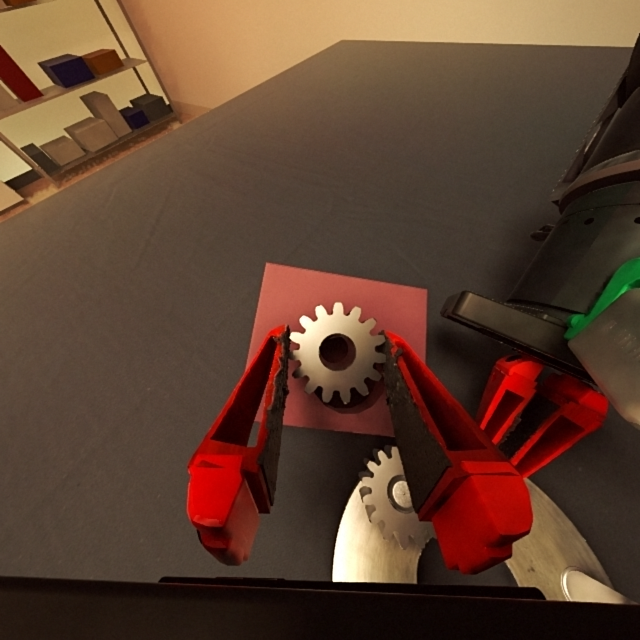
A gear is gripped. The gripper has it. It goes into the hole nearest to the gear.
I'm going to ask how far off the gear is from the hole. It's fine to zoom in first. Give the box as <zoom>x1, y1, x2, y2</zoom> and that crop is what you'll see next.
<zoom>210, 240, 430, 460</zoom>
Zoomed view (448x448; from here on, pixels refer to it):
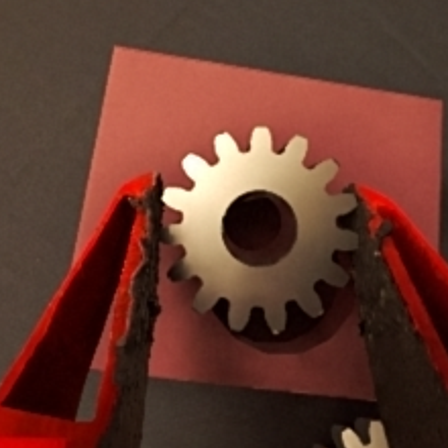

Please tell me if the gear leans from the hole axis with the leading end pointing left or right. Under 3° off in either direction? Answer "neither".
right

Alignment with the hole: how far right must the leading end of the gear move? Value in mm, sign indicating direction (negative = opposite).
9.8

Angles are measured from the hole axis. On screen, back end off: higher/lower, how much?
Lower, 7°

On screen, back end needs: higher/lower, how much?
Higher, 7°

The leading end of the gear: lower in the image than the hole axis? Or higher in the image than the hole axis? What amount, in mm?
higher, 12.6 mm
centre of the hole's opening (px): (283,269)
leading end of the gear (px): (252,221)
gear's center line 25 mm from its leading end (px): (259,228)
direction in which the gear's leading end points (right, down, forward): [0.01, 0.08, 1.00]

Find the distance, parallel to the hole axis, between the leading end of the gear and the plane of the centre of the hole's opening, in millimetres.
Can't tell exactly from nearly end-on: probably 3 to 17 mm. A side view would settle it.
